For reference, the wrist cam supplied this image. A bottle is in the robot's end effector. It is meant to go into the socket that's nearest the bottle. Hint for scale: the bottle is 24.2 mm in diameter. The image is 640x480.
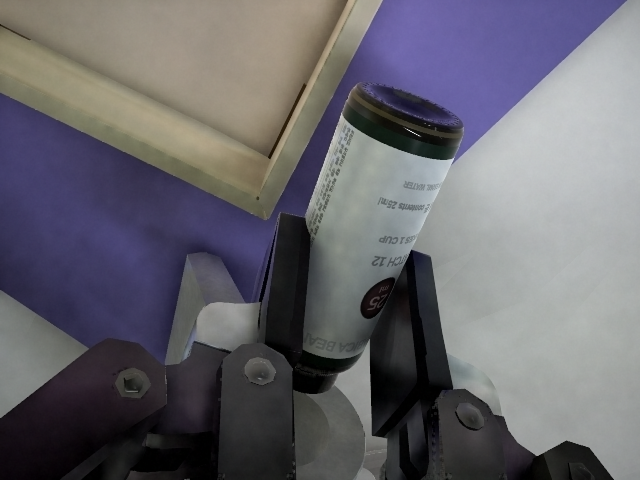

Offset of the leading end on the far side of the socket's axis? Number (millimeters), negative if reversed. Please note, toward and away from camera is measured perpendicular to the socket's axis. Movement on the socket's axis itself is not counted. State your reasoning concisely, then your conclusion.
Leading end at [302, 366], socket at [281, 422]
Gap along the axis ≈ 24.0 mm
Pushed straight in, it lands at [278, 429]
Its miss has a component of 7.6 px toward the camera
Scale that way ≈ 2.87 px/mm
Offset = 7.6 / 2.87 = 2.6 mm
Final answer: -2.6
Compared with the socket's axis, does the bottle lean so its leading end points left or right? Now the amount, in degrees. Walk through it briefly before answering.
Leading end at [302, 366]
50 mm back along its center line: [374, 192]
If it were straight, that would be at [367, 195]
The difference has a component of 5.5 px right
At about 4.79 px/mm, that's 5.5 / 4.79 = 1.1 mm
Its rear end leans asin(1.1 / 50) = 1° that way, so its leading end points left
Final answer: left, 1°
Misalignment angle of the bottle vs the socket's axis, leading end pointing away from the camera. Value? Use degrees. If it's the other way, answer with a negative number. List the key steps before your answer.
If it were straight, the bottle would be seen about 48° from end-on
It's seen about 51° from end-on
Its rear end leans 51 - 48 = 3° away from the camera, so its leading end points toward the camera
Final answer: -3
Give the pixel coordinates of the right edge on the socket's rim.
[328, 441]
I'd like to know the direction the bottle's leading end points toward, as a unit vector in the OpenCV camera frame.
[-0.32, 0.84, 0.45]
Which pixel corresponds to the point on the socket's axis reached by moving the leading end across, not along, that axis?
[305, 360]
